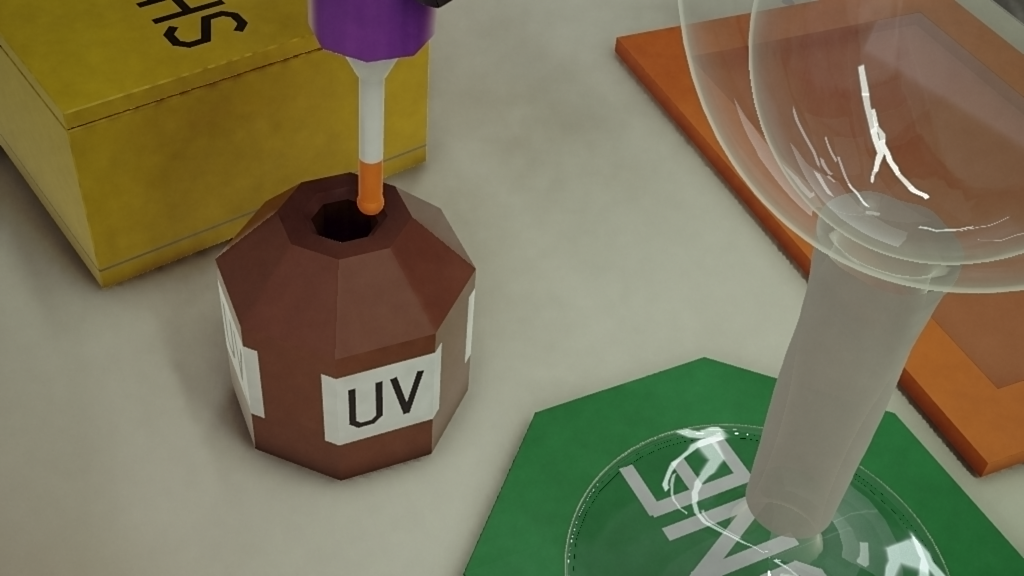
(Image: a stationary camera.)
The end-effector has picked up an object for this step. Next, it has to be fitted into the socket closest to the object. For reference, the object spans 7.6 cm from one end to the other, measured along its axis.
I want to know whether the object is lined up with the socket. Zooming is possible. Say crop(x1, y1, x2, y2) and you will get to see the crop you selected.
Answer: crop(230, 80, 450, 300)
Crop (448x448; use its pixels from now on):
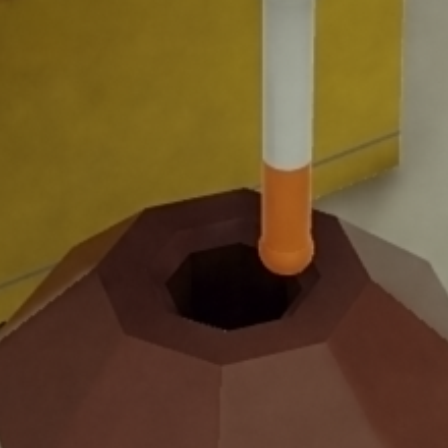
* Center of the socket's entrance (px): [233, 273]
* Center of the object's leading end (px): [285, 269]
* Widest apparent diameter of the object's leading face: 50 px
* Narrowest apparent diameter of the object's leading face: 32 px
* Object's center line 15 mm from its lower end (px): [287, 125]
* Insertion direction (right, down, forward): [-0.07, 0.72, 0.69]
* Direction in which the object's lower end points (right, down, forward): [-0.09, 0.73, 0.67]
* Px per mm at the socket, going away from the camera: 7.5
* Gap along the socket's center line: 3 mm
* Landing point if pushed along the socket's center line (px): [286, 294]

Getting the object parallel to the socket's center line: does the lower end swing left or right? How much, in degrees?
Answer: Right, 1.2°

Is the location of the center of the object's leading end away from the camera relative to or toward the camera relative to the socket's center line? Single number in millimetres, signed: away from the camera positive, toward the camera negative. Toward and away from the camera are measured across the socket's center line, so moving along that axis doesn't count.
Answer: -3

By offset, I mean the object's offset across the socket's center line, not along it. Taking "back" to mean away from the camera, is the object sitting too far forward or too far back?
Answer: too far forward

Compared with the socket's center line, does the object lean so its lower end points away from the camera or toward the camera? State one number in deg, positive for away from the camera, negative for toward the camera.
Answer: -1.2
